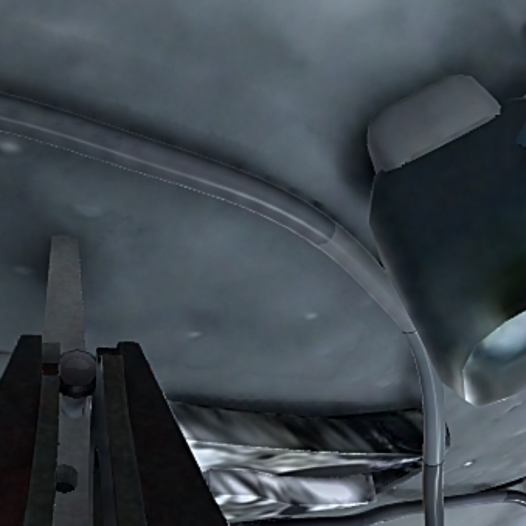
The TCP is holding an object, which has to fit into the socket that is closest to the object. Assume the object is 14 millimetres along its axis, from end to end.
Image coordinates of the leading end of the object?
(73, 408)
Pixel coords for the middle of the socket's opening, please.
(63, 478)
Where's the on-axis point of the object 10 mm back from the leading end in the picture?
(76, 377)
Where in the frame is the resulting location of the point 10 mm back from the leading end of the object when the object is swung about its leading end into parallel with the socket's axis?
(76, 372)
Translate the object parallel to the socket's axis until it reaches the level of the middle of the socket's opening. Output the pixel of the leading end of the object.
(67, 477)
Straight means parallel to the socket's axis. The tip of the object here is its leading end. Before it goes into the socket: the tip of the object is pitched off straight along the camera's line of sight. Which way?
Away from the lens
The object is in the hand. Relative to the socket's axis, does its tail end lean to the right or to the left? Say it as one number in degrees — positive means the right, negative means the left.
0
